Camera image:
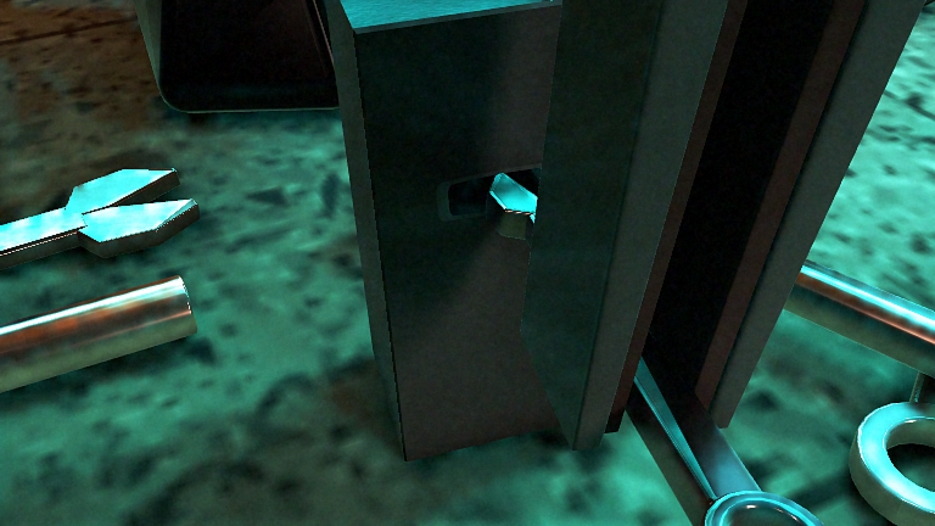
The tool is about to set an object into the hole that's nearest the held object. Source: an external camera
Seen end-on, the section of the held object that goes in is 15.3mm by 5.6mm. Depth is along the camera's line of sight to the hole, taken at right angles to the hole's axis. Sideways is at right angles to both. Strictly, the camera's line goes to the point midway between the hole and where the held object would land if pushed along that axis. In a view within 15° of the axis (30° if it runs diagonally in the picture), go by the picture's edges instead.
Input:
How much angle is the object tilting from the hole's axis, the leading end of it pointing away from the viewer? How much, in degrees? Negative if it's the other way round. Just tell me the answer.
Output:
1
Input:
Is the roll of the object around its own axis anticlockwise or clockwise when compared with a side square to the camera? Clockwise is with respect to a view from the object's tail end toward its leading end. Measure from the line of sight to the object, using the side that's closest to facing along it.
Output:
Clockwise
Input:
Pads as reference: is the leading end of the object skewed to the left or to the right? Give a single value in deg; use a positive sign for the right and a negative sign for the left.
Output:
0
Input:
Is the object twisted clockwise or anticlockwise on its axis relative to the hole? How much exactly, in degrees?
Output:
7° clockwise
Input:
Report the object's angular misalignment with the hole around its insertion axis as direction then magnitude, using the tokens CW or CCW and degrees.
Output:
CW 7
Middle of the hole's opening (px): (497, 191)
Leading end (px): (522, 183)
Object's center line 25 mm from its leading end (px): (579, 272)
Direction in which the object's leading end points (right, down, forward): [-0.26, -0.56, 0.78]
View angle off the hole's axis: 36°
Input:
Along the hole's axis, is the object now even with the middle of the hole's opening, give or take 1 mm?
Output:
Yes
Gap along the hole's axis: 0.001 m
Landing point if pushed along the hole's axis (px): (521, 181)
